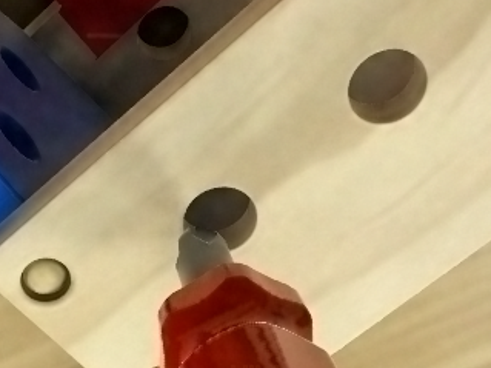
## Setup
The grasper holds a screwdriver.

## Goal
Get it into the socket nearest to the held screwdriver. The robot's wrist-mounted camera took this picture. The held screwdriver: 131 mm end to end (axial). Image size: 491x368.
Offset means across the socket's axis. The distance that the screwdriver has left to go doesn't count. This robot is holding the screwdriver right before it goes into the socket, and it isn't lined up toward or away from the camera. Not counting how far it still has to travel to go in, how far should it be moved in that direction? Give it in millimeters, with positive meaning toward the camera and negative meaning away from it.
-2.0 mm

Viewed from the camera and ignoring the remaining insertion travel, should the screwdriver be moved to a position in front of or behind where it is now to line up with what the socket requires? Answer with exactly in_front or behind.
behind

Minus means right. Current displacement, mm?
5.8 mm

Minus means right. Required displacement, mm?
-5.8 mm

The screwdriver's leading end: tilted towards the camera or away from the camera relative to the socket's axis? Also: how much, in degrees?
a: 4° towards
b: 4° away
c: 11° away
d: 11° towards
c

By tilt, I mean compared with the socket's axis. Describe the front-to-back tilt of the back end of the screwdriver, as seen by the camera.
Leaning toward the camera
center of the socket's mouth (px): (220, 220)
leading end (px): (193, 235)
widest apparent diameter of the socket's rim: 74 px
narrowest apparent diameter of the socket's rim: 63 px
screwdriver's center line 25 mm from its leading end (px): (209, 278)
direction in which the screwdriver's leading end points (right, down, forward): [0.00, -0.44, 0.90]

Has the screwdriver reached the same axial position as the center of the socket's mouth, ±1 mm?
no
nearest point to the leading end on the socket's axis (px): (224, 236)
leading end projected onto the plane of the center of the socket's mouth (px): (190, 220)
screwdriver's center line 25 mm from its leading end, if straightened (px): (210, 302)
